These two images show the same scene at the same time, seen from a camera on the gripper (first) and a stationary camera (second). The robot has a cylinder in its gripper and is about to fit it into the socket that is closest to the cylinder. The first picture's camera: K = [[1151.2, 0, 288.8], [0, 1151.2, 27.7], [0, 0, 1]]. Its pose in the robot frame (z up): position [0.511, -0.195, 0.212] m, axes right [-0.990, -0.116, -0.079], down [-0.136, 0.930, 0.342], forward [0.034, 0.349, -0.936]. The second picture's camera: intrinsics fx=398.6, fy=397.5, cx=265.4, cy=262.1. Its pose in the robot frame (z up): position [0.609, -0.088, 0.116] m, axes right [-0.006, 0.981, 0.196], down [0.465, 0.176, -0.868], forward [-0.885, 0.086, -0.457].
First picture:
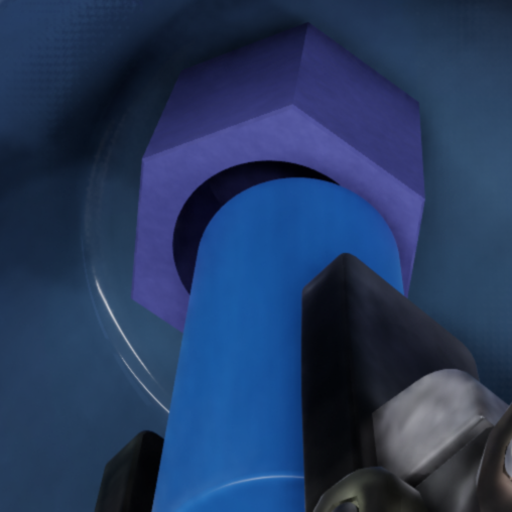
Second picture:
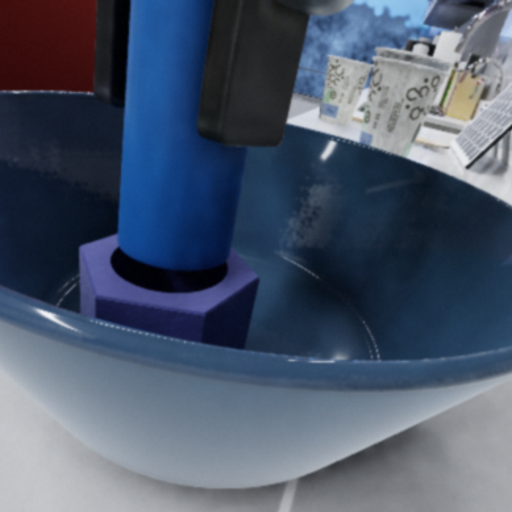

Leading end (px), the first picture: (298, 265)
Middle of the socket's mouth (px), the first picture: (273, 252)
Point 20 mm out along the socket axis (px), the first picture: (259, 330)
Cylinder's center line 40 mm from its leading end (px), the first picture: (293, 456)
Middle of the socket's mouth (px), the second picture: (171, 261)
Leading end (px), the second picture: (175, 246)
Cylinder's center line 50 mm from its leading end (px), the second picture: (200, 42)
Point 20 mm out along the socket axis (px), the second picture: (178, 190)
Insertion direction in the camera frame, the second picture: [-0.20, 0.87, 0.46]
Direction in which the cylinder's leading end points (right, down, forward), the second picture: [-0.20, 0.89, 0.40]
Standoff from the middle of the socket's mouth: 3 mm
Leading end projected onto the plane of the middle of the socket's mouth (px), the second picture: (174, 254)
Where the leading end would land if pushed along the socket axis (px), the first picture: (299, 256)
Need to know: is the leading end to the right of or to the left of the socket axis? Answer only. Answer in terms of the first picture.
Right
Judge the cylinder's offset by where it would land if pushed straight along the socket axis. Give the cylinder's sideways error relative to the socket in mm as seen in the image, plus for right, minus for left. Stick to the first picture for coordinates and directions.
+4 mm
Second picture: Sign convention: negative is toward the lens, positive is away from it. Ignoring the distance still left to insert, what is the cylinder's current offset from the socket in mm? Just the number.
4
